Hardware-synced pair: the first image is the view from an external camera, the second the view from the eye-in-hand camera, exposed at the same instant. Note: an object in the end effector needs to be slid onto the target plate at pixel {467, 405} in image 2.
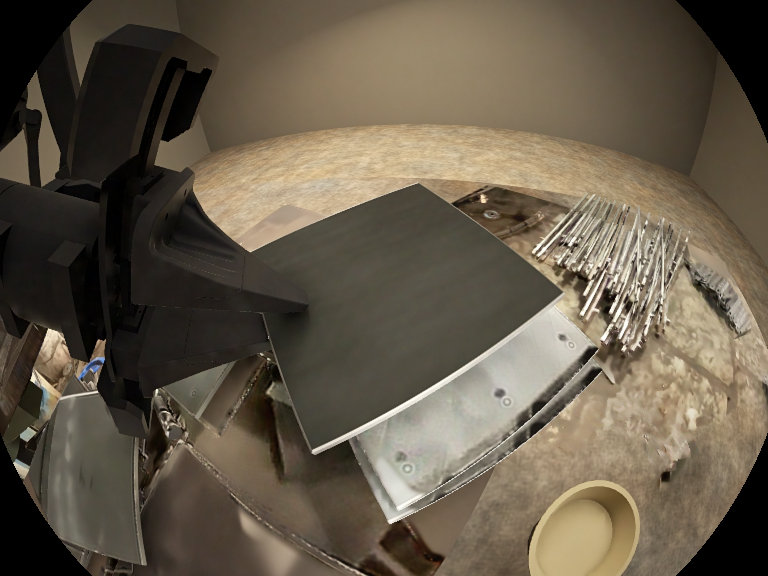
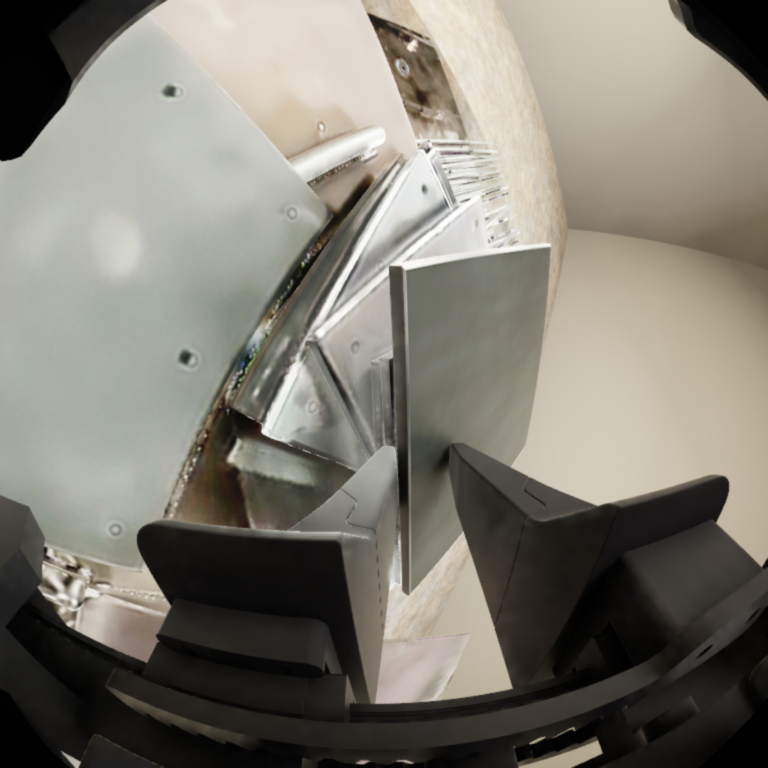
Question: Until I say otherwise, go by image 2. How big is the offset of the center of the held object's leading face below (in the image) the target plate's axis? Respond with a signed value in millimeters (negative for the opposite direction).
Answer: -4

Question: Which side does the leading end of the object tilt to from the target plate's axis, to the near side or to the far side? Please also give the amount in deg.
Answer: Far side, 3 degrees

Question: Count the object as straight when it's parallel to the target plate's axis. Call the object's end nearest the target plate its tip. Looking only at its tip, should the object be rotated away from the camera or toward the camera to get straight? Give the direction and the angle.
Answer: Toward the camera, 3°

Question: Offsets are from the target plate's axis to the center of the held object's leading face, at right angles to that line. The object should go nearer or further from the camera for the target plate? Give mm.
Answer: Further, 21 mm.

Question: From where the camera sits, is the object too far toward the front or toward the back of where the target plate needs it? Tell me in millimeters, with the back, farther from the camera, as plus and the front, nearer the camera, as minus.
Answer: -21 mm

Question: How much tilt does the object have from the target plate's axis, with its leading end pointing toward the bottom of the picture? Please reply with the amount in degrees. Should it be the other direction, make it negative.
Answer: -3

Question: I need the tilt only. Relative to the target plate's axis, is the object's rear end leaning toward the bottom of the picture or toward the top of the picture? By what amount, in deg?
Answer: Down, 3 degrees
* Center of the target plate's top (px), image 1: [426, 302]
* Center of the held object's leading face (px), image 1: [384, 273]
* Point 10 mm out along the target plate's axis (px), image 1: [427, 288]
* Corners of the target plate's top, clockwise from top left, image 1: [288, 292], [459, 224], [563, 309], [359, 443]
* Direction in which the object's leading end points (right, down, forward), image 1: [0.11, 0.66, 0.74]
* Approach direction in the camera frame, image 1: [0.06, 0.70, 0.71]
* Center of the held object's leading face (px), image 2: [490, 401]
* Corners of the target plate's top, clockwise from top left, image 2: [387, 359], [510, 287], [500, 423], [400, 555]
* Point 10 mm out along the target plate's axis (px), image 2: [486, 410]
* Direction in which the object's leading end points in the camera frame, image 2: [-0.76, -0.26, 0.59]
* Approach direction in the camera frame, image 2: [-0.80, -0.21, 0.56]
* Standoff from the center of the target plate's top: 17 mm
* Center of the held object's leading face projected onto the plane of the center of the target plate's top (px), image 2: [454, 392]
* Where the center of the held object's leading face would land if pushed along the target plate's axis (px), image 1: [386, 296]

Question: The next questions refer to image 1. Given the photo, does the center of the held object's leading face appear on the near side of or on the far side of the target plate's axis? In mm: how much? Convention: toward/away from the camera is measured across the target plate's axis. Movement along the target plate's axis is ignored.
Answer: Far side, 4 mm

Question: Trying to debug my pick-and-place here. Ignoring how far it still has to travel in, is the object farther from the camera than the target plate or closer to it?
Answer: Farther

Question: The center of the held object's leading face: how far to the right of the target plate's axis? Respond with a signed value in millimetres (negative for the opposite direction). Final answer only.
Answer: -21

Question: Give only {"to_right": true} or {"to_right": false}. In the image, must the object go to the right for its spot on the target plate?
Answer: {"to_right": true}
